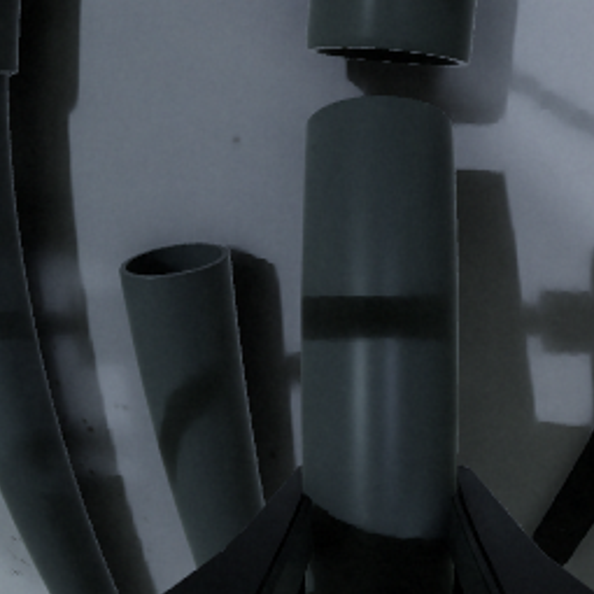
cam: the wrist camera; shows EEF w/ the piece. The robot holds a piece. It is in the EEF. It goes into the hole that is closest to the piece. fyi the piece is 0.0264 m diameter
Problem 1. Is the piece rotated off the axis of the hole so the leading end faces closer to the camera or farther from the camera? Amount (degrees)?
farther, 28°
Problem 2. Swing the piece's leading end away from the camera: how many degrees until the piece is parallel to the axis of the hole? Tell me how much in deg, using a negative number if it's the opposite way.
-28
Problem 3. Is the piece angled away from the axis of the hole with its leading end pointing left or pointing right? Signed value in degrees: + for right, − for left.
-5
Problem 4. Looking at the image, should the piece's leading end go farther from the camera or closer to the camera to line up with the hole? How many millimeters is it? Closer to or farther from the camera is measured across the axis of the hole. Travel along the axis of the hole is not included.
Can't tell exactly from this view: probably between 1.0 mm farther and 25.0 mm farther. A closer look or another angle would help.
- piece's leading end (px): x=379, y=128
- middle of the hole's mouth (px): x=387, y=55
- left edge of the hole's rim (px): x=316, y=50
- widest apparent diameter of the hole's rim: 143 px
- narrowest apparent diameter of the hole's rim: 11 px
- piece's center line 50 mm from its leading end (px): x=379, y=411
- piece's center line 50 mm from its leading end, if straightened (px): x=358, y=371
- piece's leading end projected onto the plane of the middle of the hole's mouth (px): x=386, y=50
